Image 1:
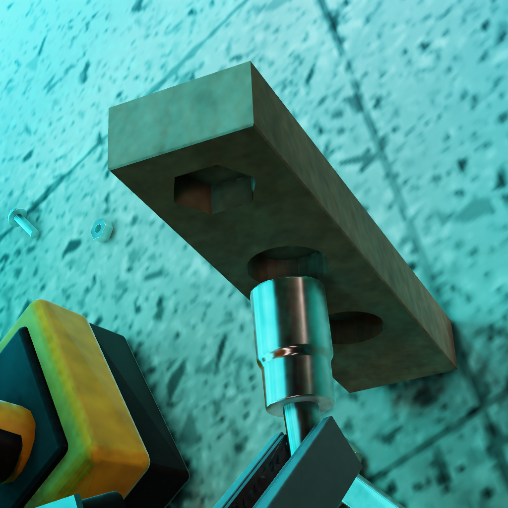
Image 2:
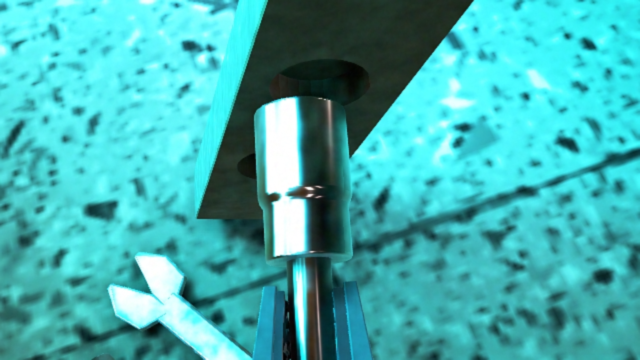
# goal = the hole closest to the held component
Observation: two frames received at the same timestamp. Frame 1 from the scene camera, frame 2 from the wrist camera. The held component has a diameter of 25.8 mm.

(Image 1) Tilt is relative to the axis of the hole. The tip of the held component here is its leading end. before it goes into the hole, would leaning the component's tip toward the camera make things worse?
yes
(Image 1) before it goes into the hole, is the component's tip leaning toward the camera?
yes
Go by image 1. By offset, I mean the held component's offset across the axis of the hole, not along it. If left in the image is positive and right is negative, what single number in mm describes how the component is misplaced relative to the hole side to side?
+0.7 mm
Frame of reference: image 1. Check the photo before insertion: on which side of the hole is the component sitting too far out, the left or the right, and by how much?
The left, 0.7 mm
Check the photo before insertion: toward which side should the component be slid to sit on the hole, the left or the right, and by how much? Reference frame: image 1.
The right, 0.7 mm
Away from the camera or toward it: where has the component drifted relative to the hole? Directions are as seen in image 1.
Away from it
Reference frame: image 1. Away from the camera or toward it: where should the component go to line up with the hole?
Toward it
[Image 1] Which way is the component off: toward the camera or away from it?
Away from the camera, 9.2 mm.
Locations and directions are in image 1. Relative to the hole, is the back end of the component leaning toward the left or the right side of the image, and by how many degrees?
Toward the right side, 3 degrees
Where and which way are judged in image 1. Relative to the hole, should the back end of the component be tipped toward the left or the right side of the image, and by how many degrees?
Toward the left side, 3 degrees
